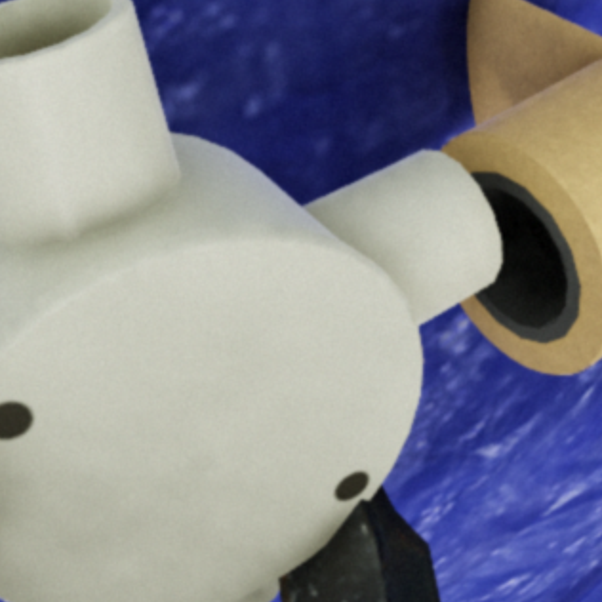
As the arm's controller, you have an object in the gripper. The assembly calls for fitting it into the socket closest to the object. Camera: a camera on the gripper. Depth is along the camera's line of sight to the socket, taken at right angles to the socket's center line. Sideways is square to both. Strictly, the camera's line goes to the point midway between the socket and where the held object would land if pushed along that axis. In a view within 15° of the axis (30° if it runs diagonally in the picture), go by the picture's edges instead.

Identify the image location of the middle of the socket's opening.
[510, 259]
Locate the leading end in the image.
[455, 217]
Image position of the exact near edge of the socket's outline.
[552, 236]
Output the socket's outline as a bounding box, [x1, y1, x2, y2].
[459, 187, 567, 327]
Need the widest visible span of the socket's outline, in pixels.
154 px
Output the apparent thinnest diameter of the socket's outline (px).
88 px
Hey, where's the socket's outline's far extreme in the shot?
[473, 278]
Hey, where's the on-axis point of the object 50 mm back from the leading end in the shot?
[172, 355]
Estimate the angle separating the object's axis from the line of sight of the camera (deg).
63.2 deg
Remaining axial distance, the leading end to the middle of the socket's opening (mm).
4.2 mm
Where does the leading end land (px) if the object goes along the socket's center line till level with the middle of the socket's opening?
[475, 206]
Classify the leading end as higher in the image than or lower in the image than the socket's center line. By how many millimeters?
Higher, 10.5 mm
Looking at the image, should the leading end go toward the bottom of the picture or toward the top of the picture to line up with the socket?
Down
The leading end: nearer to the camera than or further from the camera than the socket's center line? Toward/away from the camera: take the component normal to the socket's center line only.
Further
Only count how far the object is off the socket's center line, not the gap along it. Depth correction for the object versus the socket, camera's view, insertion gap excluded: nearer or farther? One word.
nearer
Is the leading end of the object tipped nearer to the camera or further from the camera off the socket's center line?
Nearer
